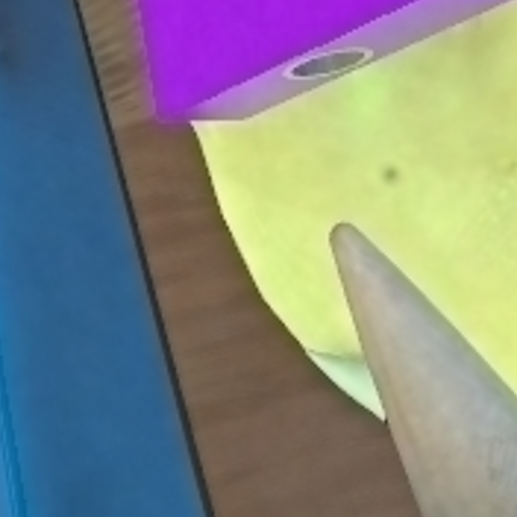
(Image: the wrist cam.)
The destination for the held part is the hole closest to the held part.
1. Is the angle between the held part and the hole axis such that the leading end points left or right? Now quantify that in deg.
Left, 18°
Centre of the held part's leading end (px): (336, 224)
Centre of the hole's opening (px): (328, 64)
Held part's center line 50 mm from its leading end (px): (497, 503)
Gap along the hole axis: 30.3 mm
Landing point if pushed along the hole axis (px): (299, 59)
